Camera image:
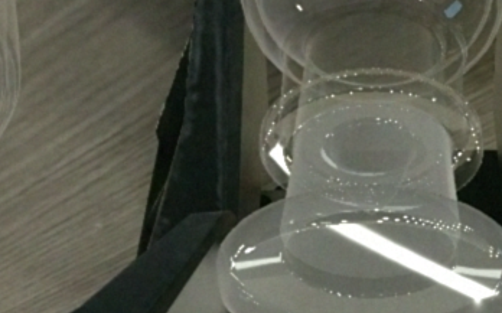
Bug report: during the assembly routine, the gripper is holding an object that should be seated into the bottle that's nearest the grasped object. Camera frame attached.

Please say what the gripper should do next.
Move the object 8.4 mm away from the camera. Then push it straight in.

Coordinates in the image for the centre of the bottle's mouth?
(372,157)

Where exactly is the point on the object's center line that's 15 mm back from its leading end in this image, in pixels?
(370,241)

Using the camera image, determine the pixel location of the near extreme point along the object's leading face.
(373,98)

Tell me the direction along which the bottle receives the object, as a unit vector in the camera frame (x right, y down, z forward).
[-0.03, -0.75, 0.66]

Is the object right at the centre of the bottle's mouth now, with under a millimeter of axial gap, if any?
no

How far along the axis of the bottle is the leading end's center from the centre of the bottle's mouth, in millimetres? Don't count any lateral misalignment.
3.8 mm

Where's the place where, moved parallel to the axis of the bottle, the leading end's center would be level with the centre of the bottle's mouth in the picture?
(373,123)

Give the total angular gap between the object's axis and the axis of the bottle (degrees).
1
